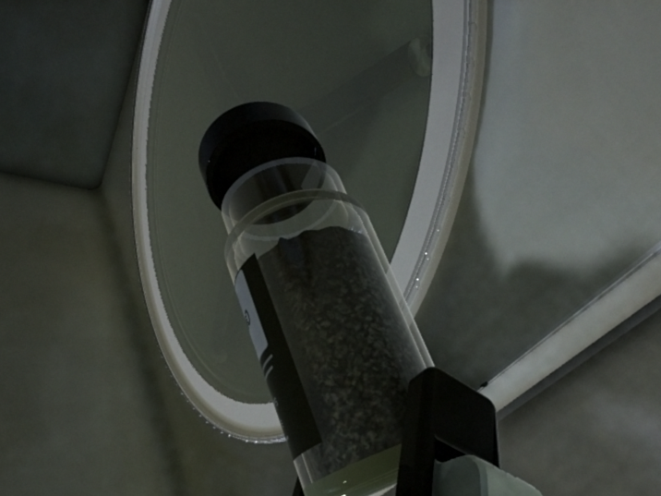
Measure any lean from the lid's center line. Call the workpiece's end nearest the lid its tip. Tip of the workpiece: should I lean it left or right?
Left.
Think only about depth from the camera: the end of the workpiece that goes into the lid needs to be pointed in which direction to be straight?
Away from the camera
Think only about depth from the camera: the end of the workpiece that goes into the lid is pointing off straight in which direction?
Toward the camera
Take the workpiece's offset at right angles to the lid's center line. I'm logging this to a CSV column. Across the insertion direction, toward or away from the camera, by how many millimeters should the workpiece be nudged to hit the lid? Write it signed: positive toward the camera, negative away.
-16.6
